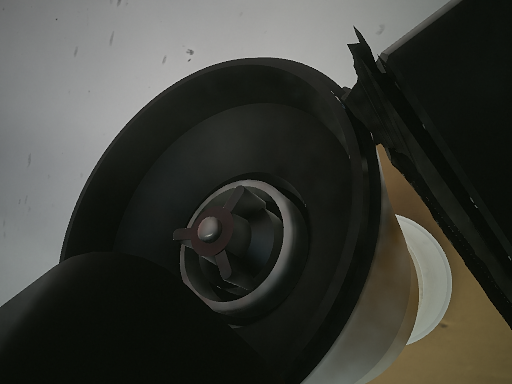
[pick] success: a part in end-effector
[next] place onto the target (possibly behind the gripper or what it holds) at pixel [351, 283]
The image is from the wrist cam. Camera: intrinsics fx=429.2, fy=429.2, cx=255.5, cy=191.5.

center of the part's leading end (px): (324, 291)
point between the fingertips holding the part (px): (264, 199)
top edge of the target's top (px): (349, 216)
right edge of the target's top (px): (423, 283)
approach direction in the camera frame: [0.37, 0.17, 0.91]
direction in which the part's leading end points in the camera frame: [0.53, 0.39, 0.75]
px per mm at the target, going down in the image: 3.4
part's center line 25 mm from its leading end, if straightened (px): (296, 297)
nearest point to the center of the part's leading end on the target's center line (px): (337, 285)
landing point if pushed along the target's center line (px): (340, 288)
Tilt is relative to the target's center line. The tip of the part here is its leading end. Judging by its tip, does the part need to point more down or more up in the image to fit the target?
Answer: up
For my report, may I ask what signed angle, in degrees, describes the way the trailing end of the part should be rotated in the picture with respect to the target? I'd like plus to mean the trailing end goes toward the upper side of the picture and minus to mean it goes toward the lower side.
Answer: -15°
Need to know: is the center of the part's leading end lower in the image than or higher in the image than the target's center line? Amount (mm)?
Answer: 2 mm lower
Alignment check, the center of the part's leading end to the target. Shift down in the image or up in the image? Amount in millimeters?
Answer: 2 mm up
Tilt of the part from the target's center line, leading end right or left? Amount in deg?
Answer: 11 degrees right
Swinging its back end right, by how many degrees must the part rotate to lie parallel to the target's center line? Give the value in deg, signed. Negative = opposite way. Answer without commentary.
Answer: 11
